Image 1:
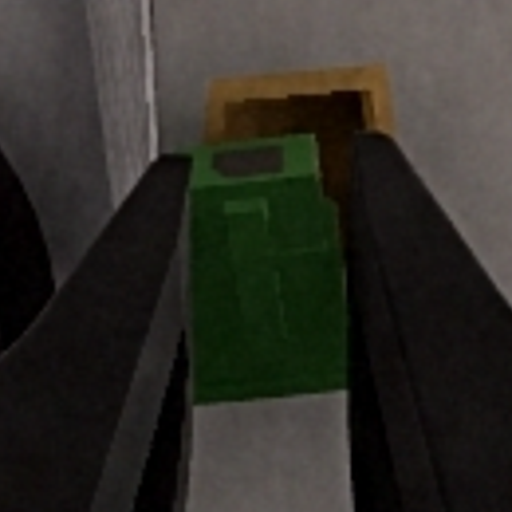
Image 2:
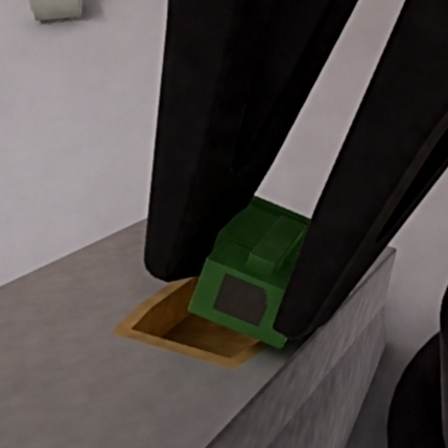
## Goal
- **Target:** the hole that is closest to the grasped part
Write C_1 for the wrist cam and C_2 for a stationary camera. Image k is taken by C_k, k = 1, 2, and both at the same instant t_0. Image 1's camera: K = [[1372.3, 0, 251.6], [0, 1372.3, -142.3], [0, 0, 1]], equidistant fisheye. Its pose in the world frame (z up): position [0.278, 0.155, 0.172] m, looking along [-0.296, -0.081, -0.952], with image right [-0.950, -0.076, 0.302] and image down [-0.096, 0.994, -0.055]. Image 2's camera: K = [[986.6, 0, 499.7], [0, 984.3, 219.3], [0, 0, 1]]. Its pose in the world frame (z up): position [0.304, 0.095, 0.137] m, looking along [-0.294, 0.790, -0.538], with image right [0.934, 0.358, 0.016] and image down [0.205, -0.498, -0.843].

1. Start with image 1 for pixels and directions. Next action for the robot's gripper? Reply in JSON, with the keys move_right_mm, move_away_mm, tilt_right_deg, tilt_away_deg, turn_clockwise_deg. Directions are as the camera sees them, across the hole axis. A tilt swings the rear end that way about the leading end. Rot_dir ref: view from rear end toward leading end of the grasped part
{"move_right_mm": 4.4, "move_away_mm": -1.0, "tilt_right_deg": 9, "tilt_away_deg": 4, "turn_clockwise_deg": 7}

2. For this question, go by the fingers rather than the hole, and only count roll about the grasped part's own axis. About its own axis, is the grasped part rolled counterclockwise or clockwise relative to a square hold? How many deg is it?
Counterclockwise, 8°
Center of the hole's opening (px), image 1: [299, 203]
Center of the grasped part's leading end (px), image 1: [260, 241]
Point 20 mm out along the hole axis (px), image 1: [348, 334]
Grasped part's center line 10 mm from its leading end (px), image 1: [258, 304]
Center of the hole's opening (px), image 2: [218, 314]
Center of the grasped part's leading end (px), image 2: [256, 300]
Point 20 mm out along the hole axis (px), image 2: [245, 166]
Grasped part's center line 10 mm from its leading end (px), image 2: [282, 234]
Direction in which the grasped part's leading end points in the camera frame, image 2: [-0.40, 0.87, 0.30]
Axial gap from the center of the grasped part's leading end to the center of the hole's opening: 2.3 mm
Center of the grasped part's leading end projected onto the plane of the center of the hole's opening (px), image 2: [253, 317]
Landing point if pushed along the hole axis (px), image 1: [256, 228]
